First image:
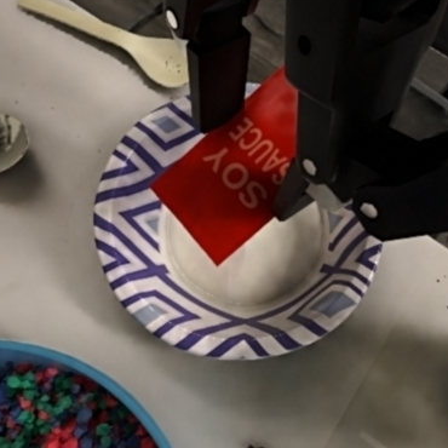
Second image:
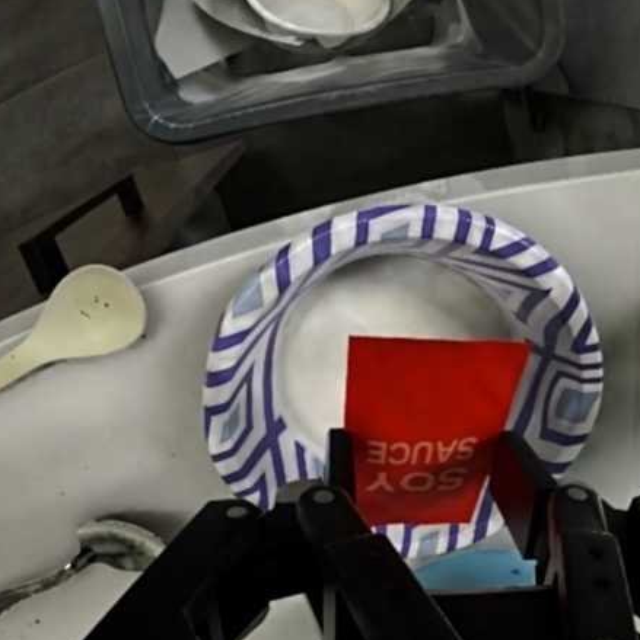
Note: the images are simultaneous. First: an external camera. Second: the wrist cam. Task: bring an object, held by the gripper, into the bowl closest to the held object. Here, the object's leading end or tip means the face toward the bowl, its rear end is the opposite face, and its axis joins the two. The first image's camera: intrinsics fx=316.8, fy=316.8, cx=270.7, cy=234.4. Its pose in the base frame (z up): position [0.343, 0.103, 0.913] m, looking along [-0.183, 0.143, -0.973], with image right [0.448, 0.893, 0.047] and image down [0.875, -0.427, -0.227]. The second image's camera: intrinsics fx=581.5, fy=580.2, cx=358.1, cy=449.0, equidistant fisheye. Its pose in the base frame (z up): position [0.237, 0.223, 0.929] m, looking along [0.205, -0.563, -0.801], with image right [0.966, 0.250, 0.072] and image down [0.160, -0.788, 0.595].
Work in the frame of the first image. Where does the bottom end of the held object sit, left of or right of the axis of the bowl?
Right
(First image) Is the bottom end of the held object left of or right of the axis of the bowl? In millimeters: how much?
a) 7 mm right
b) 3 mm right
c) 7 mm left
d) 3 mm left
a
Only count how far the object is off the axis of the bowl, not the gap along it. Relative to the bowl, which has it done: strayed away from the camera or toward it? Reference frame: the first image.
away
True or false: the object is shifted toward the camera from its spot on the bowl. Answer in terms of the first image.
False
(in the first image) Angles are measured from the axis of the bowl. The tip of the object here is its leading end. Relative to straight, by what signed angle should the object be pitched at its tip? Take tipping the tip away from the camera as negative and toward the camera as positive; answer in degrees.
+8°
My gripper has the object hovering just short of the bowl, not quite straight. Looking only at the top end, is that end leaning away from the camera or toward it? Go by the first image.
Toward the camera.
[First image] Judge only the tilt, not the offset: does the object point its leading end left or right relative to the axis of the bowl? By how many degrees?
Right, 13°
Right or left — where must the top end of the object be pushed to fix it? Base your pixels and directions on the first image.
It must be pushed to the right.
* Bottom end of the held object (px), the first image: [258, 159]
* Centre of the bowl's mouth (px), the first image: [244, 207]
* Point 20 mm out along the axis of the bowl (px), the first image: [243, 193]
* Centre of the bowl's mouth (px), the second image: [411, 416]
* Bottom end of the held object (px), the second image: [421, 448]
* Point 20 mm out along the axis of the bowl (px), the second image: [420, 449]
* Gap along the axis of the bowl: 34 mm
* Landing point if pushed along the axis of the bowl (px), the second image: [405, 389]
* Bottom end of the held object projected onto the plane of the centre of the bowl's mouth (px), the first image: [258, 189]
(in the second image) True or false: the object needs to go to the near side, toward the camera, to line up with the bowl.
False
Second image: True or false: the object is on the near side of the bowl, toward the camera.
True
